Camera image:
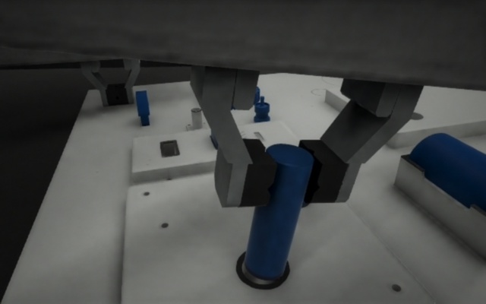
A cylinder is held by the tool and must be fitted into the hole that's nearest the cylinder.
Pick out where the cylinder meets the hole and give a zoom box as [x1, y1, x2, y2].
[130, 64, 370, 304]
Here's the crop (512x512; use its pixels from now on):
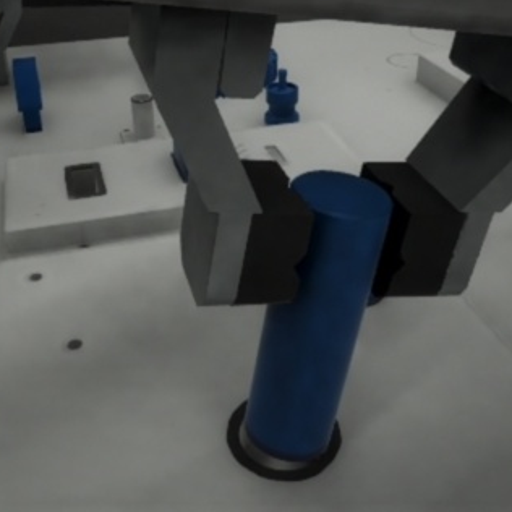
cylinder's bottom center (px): [286, 430]
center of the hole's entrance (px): [284, 433]
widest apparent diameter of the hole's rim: 90 px
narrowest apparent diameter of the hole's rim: 68 px
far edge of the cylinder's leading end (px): [286, 399]
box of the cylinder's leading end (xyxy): [243, 399, 329, 463]
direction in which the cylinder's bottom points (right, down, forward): [-0.14, 0.89, 0.43]
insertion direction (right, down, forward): [0.01, 0.88, 0.47]
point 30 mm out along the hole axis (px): [286, 308]
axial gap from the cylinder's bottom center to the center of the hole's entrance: 0.43 cm
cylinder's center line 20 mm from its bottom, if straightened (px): [288, 346]
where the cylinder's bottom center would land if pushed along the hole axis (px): [286, 446]
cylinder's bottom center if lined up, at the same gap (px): [284, 417]
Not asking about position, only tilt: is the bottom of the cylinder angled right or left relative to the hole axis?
left
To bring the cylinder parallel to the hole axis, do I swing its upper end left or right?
left
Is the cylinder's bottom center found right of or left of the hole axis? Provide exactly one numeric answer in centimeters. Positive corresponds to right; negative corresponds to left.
+0.05
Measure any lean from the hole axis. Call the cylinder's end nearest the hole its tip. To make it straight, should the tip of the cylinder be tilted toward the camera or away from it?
The tip should be tilted 3° away from the camera.
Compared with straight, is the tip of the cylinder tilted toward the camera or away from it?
The tip is tilted 3° toward the camera.
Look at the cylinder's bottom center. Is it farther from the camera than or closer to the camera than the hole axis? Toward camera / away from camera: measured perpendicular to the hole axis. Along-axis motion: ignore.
closer
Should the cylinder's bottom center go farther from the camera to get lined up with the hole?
yes
